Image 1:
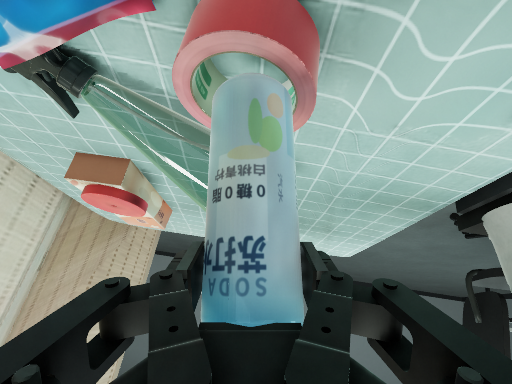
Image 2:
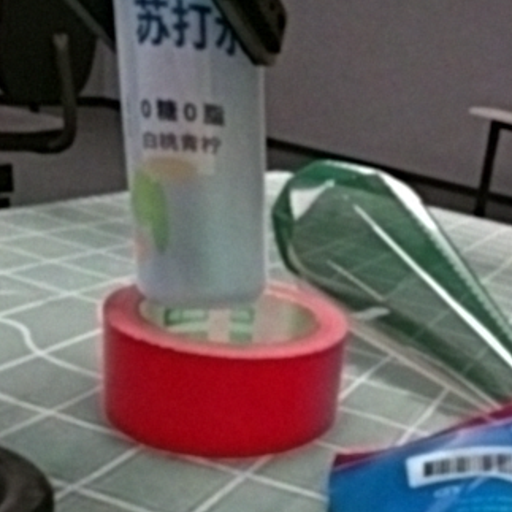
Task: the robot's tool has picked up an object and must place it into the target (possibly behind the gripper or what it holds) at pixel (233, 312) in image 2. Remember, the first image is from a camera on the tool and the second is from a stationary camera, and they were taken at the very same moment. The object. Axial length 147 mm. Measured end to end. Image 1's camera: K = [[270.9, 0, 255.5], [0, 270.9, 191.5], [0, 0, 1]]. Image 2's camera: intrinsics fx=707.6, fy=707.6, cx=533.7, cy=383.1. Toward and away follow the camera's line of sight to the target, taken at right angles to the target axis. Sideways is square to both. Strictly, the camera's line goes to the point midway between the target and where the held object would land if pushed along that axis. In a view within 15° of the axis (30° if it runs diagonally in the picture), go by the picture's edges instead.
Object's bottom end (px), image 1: (252, 95)
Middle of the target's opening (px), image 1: (243, 98)
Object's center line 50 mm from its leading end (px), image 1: (252, 164)
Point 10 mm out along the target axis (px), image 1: (241, 109)
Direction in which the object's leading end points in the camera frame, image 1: [-0.01, -0.95, 0.32]
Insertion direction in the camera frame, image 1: [0.15, -0.90, 0.41]
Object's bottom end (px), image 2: (205, 301)
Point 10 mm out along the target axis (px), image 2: (234, 291)
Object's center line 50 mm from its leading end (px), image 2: (199, 181)
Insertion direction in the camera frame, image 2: [-0.22, 0.90, 0.37]
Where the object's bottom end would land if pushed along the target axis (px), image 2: (204, 314)
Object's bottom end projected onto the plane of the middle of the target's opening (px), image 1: (253, 88)

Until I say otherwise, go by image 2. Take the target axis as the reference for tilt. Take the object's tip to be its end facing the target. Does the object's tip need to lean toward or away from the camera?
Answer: It needs to lean away from the camera.

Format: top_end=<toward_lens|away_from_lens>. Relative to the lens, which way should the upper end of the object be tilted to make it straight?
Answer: top_end=toward_lens

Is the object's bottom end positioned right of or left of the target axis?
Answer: Left

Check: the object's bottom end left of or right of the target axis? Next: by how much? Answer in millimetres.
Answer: Left, 11.3 mm

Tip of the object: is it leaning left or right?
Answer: Right.

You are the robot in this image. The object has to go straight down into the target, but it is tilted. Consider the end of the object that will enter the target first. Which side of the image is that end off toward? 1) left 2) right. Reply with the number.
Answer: 2

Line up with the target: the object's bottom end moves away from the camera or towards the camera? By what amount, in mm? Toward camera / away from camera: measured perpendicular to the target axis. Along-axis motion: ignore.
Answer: Away, 6.1 mm

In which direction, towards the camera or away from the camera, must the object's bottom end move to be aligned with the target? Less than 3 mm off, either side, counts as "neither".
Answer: Away

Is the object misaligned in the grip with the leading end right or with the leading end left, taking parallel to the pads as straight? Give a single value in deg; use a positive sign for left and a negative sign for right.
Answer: -1

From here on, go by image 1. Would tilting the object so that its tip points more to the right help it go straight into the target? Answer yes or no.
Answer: yes

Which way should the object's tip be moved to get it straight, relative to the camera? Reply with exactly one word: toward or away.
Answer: away

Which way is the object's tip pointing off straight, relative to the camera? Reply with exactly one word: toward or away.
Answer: toward
